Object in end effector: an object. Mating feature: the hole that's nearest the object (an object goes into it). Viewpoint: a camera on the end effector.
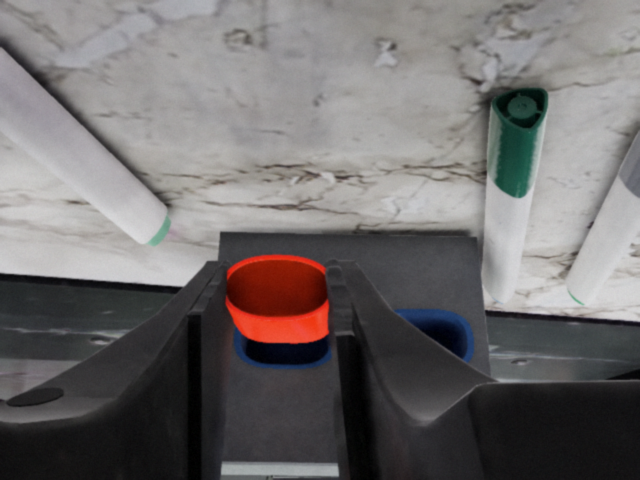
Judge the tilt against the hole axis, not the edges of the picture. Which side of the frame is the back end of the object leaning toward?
Left
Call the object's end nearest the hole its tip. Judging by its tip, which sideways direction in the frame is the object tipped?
Right
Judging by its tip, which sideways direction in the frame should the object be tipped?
Left
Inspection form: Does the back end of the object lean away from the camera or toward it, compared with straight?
The back end leans 7.1° toward the camera.
